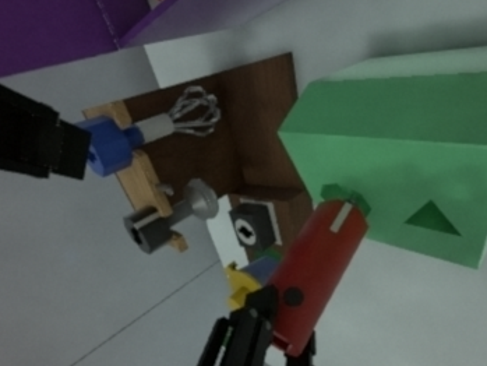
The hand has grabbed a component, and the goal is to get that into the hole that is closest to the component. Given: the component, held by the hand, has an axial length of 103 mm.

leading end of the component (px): x=350, y=204

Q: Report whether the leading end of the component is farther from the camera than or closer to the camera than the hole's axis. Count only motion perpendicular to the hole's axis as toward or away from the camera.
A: closer
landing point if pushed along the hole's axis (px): x=352, y=201
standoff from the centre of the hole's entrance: 2.3 mm
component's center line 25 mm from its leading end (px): x=334, y=231

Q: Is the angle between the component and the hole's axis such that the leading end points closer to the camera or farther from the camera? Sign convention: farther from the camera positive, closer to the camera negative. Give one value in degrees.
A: 14

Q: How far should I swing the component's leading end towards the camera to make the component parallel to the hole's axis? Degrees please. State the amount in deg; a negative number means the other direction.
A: 14
